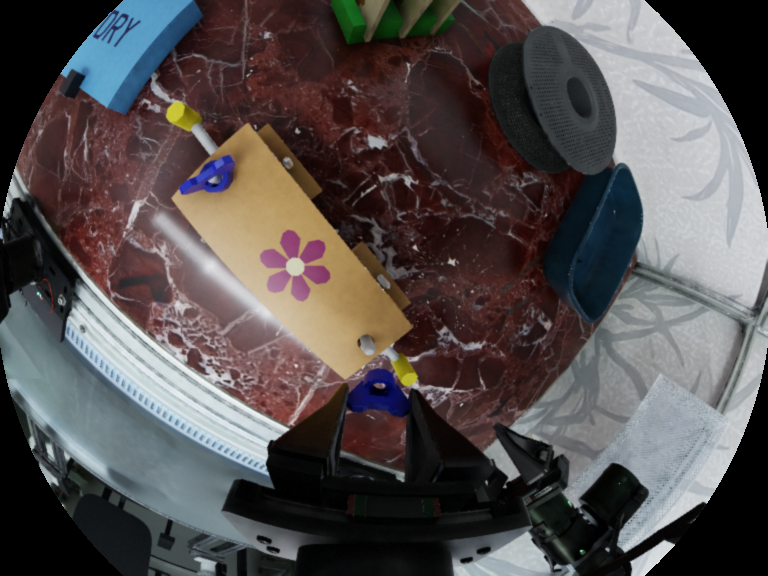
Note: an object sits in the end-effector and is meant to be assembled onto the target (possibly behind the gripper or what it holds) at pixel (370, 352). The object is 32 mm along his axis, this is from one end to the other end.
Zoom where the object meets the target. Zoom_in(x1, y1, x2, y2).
zoom_in(340, 320, 440, 420)
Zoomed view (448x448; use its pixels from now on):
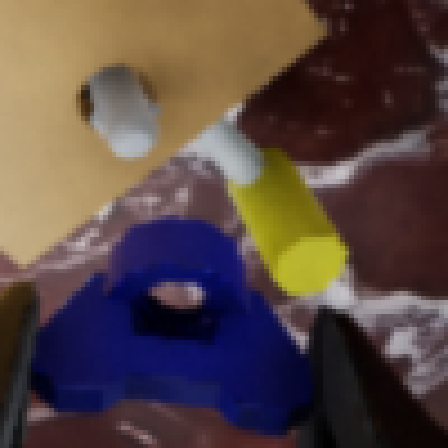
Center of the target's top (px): (137, 144)
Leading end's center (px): (176, 271)
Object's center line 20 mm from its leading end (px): (173, 356)
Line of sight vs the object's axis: 37°
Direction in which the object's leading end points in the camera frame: [0.01, -0.30, 0.95]
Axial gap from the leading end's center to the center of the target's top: 29.8 mm
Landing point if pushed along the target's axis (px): (133, 165)
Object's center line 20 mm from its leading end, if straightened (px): (211, 357)
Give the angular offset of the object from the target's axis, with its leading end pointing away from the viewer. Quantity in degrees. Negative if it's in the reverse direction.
7
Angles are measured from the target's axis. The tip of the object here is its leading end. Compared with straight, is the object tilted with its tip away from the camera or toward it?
It's tilted with its tip away from the camera.
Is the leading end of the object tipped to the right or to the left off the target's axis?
Right
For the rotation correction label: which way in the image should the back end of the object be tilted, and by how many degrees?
Right, 14°
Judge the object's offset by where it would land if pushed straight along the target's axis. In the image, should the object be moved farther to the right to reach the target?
Yes
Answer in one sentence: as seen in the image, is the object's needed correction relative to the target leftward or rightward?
Its needed correction is rightward.
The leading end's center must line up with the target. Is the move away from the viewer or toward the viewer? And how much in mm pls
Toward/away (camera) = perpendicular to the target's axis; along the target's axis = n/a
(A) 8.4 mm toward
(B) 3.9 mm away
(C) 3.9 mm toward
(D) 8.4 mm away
C
